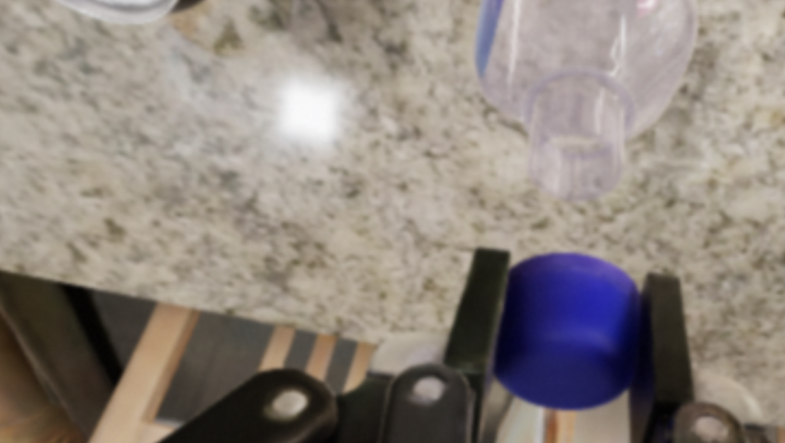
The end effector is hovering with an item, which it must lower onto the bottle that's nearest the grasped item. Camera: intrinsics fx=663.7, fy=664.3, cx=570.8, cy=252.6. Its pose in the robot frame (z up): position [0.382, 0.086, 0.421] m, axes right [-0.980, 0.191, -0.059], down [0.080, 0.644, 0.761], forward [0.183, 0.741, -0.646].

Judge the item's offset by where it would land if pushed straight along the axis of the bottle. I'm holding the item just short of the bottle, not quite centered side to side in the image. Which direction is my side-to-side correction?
Leftward.

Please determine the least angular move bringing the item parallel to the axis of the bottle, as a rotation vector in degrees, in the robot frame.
[-1, -1, 0]

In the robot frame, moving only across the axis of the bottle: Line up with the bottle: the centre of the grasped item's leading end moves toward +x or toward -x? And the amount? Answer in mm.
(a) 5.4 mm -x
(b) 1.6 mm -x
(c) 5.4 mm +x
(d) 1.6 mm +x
d

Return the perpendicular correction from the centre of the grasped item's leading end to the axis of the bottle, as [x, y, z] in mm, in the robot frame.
[1.6, 1.3, 0.0]

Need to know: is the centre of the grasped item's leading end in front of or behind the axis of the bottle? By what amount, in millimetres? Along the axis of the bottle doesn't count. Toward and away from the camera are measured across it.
1.7 mm in front

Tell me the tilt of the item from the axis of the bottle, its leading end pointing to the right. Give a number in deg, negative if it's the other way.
1.1

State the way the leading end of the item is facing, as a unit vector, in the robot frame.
[-0.02, 0.02, -1.00]

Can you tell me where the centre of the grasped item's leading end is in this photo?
(569, 298)

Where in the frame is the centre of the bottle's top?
(574, 167)

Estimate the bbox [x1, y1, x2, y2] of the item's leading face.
[498, 251, 640, 338]

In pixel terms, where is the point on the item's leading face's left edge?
(498, 291)

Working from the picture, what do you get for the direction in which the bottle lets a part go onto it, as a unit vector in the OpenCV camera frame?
[0.06, -0.76, 0.65]

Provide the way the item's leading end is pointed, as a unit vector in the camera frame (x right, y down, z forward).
[0.08, -0.75, 0.65]

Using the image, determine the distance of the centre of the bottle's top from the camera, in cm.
17.3 cm

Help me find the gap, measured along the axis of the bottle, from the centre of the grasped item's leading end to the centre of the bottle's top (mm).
43.2

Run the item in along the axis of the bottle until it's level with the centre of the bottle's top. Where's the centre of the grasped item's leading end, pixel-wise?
(579, 163)
